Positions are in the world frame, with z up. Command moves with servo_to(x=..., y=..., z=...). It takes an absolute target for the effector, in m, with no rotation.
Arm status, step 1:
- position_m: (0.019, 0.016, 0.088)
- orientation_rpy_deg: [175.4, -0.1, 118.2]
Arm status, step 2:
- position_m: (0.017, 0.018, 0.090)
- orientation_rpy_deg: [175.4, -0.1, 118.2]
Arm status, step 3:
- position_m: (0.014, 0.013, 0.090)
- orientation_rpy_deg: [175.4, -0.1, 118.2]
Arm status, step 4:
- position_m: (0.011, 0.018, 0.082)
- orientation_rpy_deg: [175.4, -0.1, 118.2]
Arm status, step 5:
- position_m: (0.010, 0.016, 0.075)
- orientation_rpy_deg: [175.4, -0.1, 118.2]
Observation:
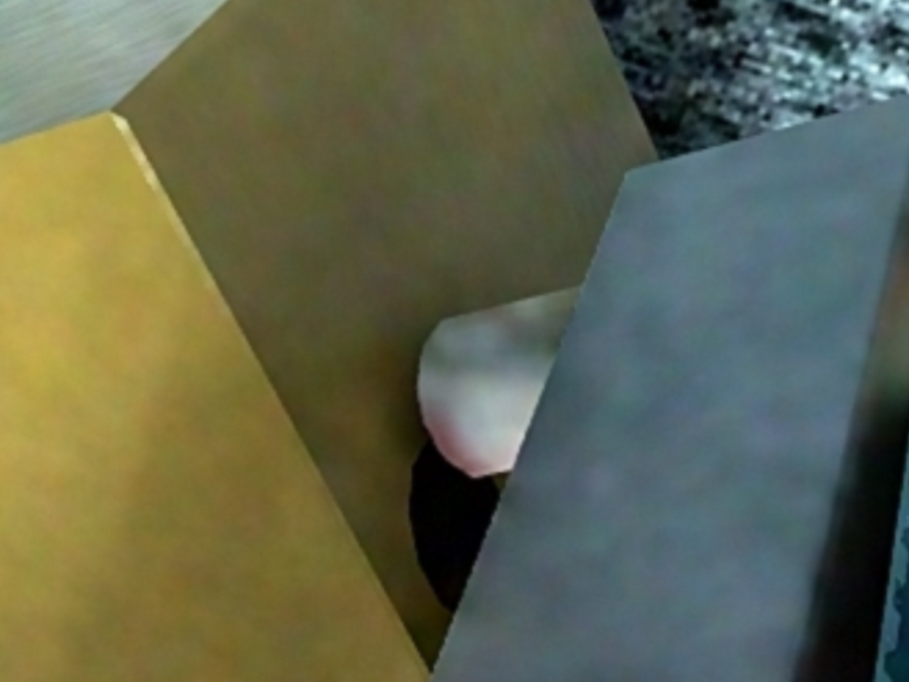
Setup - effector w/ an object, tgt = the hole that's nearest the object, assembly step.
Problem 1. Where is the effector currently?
(0.010, 0.016, 0.075)

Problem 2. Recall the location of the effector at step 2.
(0.017, 0.018, 0.090)
